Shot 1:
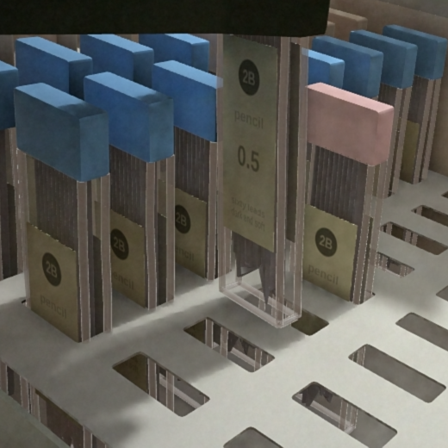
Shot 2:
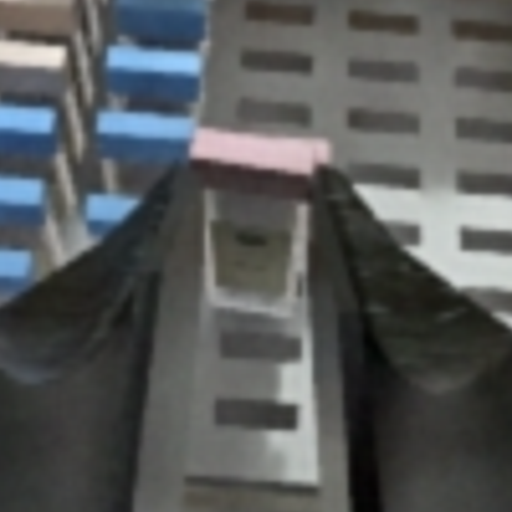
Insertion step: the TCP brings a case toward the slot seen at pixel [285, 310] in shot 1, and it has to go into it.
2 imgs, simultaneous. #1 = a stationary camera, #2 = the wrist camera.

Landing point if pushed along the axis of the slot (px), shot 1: (257, 315)
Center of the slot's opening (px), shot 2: (264, 283)
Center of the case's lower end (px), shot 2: (252, 300)
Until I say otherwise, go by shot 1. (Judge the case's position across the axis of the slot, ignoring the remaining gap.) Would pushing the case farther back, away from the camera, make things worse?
No
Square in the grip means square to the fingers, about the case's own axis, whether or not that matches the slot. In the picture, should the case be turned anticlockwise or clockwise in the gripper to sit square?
anticlockwise
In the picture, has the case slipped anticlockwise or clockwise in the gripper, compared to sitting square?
clockwise
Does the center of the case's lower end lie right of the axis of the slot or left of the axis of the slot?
Left
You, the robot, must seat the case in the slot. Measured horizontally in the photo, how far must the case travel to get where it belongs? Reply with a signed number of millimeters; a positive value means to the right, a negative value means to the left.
+5.0 mm
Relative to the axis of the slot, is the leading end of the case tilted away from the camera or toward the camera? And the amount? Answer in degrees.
3° toward
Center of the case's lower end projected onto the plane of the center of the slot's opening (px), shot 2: (251, 302)
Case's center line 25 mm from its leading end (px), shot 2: (252, 261)
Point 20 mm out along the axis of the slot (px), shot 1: (293, 215)
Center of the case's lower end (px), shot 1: (258, 305)
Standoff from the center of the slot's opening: 2.2 mm
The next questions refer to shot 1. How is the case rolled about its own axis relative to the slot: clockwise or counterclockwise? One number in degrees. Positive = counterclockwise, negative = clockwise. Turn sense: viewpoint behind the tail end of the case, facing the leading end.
-6
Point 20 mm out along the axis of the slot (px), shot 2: (272, 252)
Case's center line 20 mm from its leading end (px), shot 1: (259, 205)
